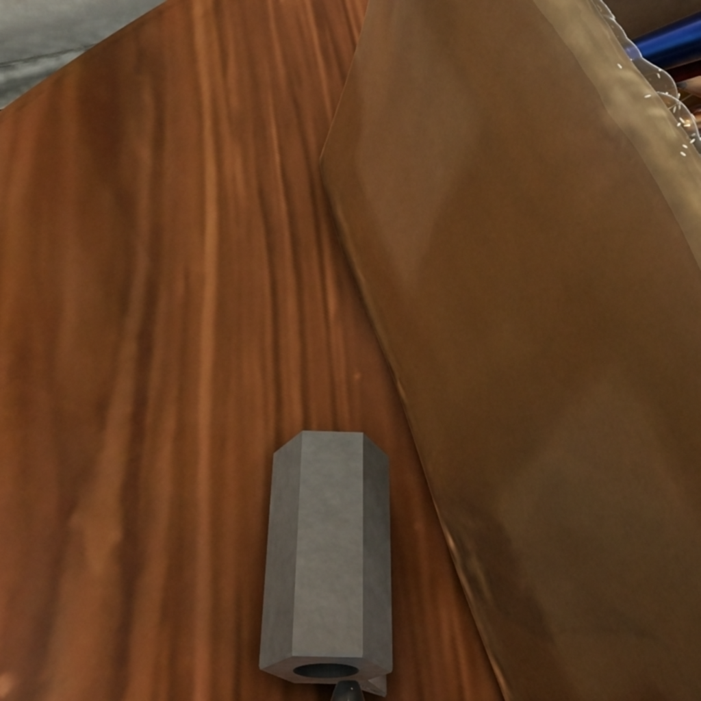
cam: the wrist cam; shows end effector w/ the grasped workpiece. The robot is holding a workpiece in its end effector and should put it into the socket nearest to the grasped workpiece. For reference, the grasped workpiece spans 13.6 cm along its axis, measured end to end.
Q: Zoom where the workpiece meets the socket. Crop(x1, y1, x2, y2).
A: crop(230, 521, 410, 701)
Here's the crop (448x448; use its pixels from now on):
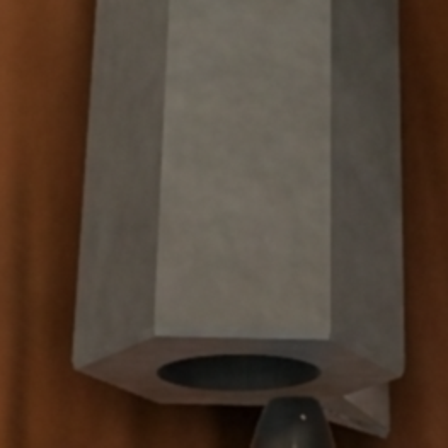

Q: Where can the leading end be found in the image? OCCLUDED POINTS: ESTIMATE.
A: [293, 395]

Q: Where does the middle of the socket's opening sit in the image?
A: [238, 373]

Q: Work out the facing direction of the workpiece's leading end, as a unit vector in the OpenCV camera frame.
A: [0.01, -0.94, 0.35]

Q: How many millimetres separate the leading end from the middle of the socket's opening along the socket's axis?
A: 1.2 mm

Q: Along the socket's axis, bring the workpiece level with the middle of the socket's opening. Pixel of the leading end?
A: [293, 379]

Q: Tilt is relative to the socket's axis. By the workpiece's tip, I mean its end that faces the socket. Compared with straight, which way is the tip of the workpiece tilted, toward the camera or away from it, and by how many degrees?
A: Toward the camera, 14°

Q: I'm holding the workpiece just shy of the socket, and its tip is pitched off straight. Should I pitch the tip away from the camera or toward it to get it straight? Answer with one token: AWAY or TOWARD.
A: AWAY

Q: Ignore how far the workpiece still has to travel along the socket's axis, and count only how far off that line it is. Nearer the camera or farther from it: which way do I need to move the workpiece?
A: Nearer the camera.

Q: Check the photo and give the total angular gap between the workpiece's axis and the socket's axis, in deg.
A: 14°
